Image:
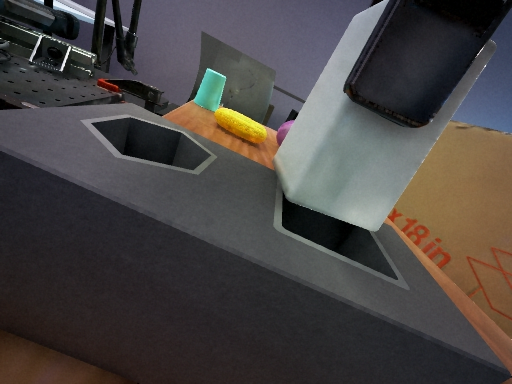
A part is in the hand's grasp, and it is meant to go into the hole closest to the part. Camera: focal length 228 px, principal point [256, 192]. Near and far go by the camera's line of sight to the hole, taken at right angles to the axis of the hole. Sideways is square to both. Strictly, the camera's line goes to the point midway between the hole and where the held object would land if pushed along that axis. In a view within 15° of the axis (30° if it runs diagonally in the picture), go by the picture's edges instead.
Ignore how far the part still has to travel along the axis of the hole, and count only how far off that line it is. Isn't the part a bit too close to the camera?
No
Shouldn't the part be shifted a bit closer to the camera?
Yes
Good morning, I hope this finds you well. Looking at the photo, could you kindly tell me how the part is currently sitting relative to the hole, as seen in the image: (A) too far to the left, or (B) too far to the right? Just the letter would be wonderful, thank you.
A
